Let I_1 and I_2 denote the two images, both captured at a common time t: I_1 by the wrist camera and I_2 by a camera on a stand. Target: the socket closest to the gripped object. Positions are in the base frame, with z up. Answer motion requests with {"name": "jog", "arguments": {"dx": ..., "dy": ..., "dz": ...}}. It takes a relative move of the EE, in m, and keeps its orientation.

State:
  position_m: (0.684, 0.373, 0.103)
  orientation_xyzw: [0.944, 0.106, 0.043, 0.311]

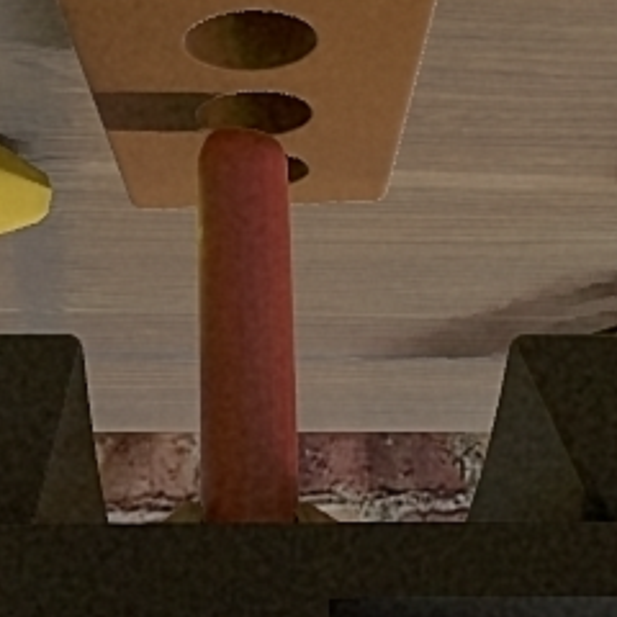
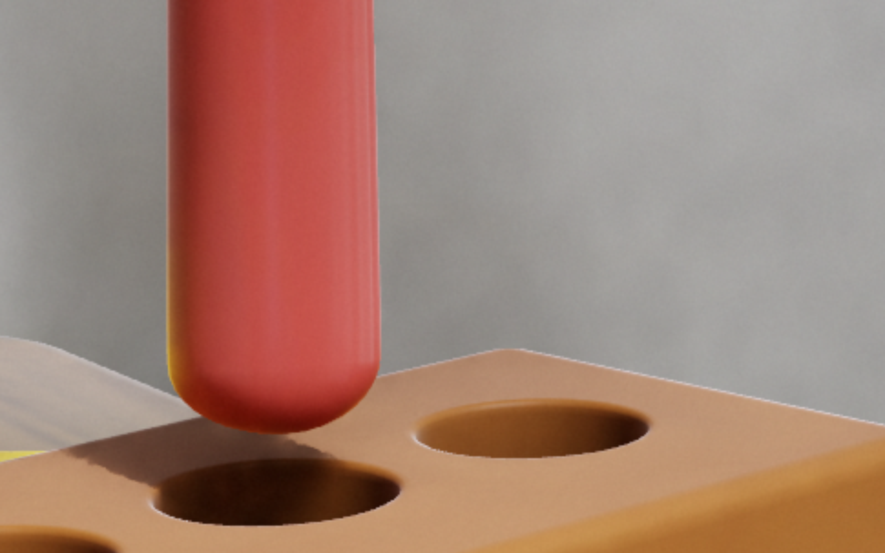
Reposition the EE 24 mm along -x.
{"name": "jog", "arguments": {"dx": -0.024, "dy": 0.000, "dz": 0.000}}
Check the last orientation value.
[0.944, 0.106, 0.043, 0.311]
